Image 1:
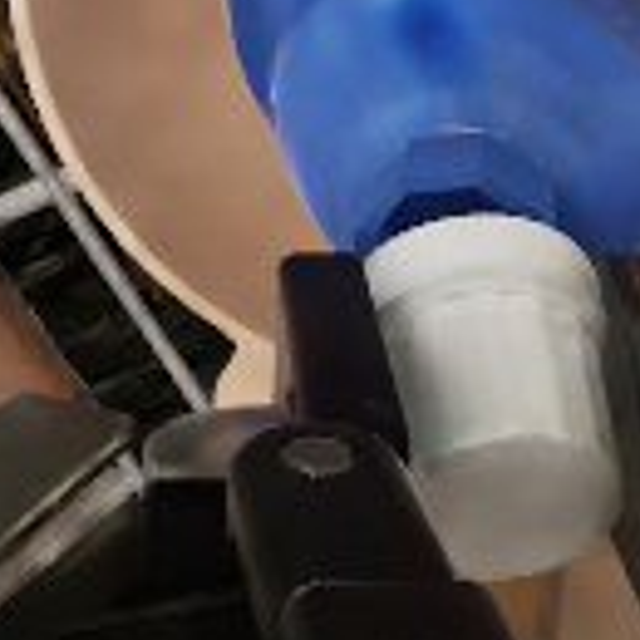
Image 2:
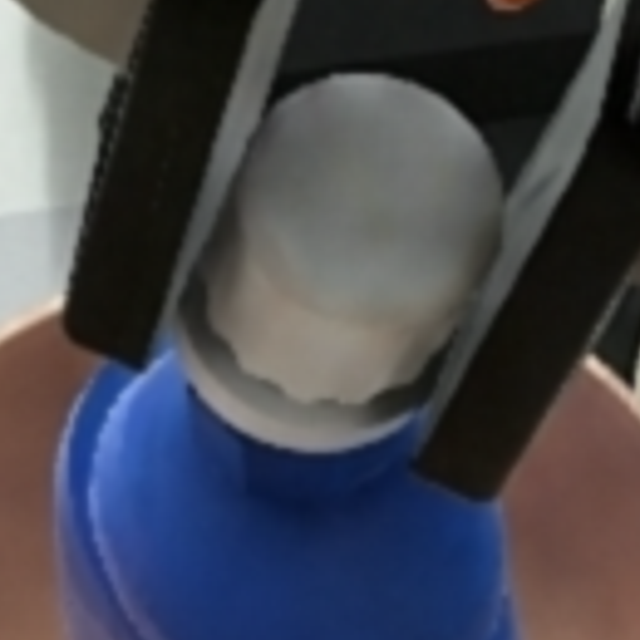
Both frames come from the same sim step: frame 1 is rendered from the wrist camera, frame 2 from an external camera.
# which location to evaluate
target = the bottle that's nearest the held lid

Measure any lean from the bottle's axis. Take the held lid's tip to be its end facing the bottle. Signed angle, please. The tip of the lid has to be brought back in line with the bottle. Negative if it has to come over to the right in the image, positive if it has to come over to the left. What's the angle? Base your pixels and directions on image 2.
-10°
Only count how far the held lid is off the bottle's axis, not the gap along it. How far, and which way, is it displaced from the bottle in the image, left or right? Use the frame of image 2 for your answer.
1.5 mm right
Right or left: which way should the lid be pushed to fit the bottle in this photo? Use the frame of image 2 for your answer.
It should be pushed to the left.
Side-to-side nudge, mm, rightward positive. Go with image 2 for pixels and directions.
-1.5 mm
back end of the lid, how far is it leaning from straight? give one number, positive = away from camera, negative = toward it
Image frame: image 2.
-18°
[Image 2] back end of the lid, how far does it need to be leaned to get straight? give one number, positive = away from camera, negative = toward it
+18°
